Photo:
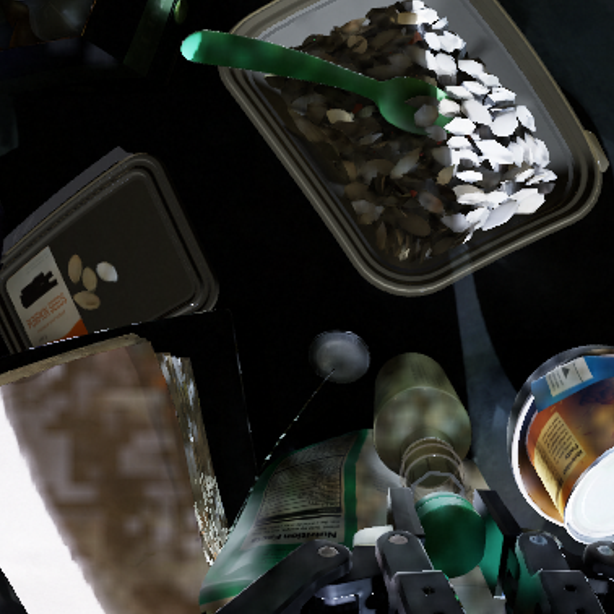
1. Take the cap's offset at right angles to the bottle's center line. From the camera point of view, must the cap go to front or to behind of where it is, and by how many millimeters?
To front, 5.7 mm

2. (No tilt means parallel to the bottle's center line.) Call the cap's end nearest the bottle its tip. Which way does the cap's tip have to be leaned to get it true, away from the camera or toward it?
Toward

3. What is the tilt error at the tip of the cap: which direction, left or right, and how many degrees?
Left, 6°

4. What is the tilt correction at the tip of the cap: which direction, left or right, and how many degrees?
Right, 6°

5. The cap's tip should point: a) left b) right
b
